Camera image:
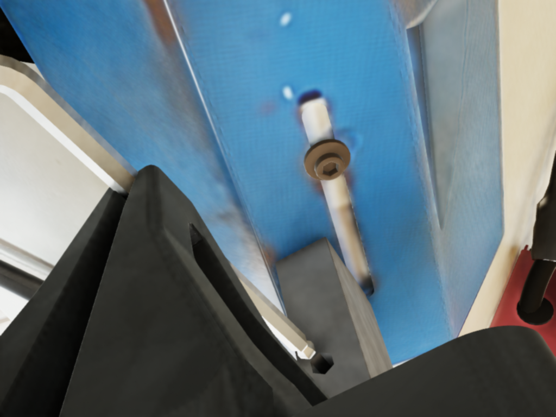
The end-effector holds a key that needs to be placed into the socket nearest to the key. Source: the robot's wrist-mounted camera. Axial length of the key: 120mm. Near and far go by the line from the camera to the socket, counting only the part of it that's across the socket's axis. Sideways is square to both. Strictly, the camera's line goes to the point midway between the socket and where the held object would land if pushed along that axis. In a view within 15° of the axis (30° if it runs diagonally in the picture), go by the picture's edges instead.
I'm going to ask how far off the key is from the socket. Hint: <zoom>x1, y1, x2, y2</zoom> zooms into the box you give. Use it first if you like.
<zoom>230, 280, 350, 400</zoom>
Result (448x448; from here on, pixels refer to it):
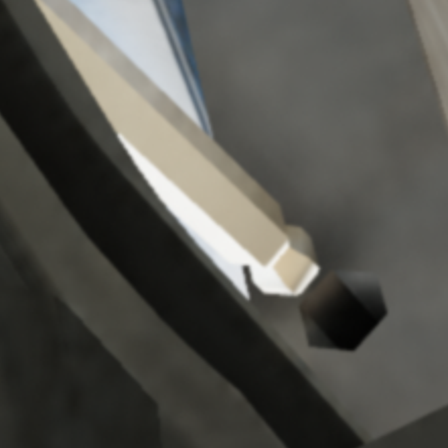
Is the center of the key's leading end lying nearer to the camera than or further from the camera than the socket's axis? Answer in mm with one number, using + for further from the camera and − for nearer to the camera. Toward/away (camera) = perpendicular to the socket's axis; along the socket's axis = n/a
4.5
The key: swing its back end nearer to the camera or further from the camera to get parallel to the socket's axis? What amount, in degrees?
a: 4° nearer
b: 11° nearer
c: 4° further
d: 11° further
c
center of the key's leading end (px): (295, 272)
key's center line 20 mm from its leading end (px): (181, 165)
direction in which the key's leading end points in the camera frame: [0.44, 0.54, 0.72]
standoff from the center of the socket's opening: 1.3 mm
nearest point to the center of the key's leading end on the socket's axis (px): (336, 302)
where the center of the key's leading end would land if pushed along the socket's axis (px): (302, 279)
